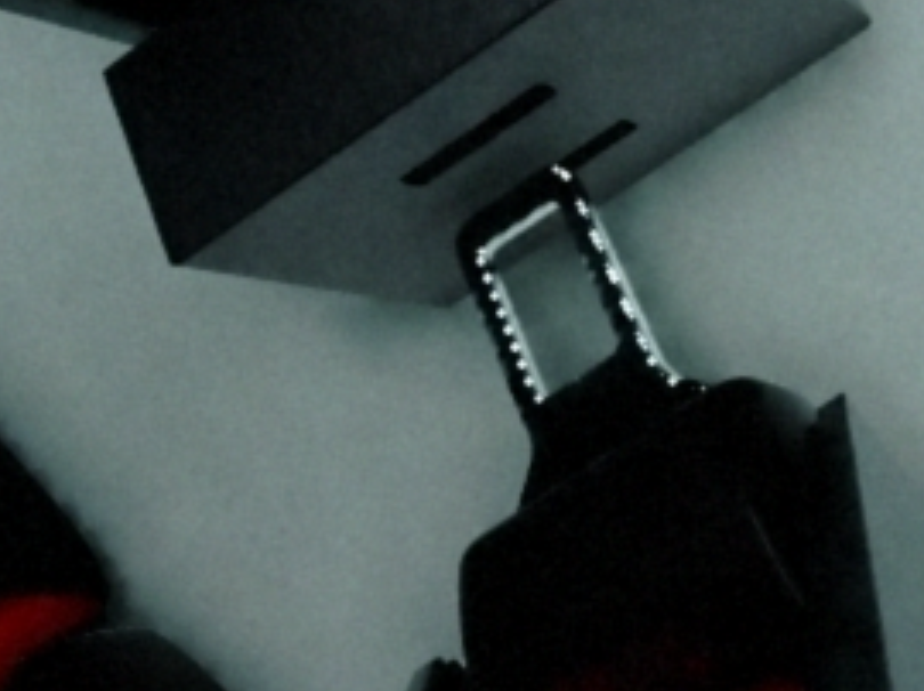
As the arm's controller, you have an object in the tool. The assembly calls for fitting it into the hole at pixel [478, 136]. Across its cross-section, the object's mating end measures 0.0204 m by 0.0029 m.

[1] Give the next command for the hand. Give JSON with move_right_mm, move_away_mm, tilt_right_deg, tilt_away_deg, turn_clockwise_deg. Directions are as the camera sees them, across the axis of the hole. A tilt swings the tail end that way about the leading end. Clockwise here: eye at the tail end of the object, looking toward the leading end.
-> {"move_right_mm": -0.3, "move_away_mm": -15.8, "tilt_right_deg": 2, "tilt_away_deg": 6, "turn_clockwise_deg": 0}
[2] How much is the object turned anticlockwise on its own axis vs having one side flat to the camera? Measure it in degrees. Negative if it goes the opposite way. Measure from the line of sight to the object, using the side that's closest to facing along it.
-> 23
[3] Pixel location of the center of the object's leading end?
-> (508, 194)
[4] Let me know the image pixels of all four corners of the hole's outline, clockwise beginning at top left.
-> (396, 180), (539, 82), (560, 91), (421, 187)
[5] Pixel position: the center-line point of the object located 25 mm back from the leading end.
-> (576, 353)
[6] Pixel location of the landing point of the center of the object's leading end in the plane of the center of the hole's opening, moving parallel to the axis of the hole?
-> (500, 176)
